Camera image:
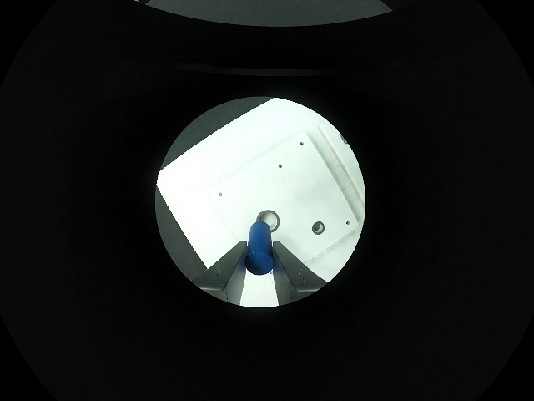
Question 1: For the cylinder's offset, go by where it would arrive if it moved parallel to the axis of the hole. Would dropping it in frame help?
No

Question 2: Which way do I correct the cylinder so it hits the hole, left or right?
right

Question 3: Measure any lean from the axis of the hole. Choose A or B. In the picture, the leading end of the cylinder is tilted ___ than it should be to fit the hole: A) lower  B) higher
B
